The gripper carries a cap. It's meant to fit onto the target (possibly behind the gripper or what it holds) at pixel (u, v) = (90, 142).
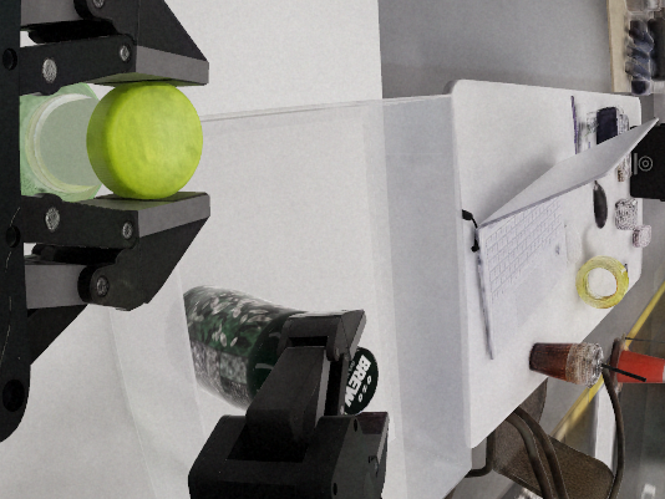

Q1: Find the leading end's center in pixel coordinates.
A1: [136, 140]

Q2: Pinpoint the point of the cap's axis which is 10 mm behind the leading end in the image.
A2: [155, 139]

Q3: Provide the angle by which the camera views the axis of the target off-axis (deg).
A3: 26

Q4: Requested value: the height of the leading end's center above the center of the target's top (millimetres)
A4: 25

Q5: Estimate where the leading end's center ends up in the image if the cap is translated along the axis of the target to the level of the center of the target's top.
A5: [95, 142]

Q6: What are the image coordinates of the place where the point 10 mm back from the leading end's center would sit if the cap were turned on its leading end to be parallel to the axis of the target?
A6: [156, 139]

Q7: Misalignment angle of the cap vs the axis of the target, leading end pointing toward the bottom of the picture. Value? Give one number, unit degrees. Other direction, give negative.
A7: 0

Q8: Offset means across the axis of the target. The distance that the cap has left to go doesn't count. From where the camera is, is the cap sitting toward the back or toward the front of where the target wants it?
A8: back

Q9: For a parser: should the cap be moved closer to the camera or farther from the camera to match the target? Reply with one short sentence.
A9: It should be moved closer to the camera.
